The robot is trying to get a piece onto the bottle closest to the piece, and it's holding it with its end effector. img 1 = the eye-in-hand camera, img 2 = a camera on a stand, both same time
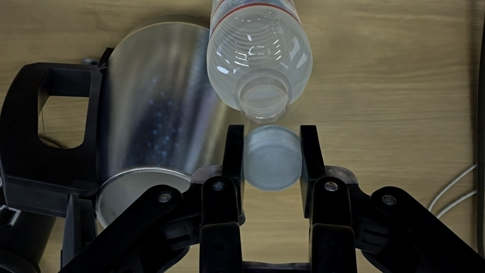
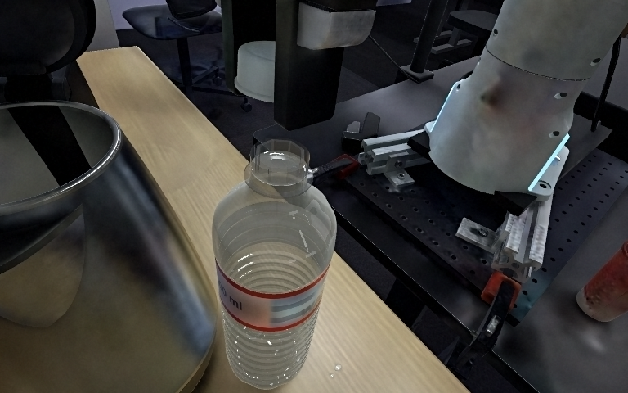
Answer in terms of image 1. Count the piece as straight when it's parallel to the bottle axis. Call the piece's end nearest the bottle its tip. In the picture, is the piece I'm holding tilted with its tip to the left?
No
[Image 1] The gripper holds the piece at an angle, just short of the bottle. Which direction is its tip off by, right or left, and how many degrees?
Right, 2.9 degrees
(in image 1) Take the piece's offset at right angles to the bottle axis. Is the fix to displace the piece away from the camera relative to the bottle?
No
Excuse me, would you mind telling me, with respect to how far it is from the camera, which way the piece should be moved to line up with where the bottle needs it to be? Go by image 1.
Nearer the camera
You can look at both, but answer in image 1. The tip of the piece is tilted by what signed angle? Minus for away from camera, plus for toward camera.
-4.3°
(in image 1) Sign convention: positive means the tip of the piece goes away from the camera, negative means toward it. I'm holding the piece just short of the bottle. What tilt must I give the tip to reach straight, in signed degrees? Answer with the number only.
-4.3
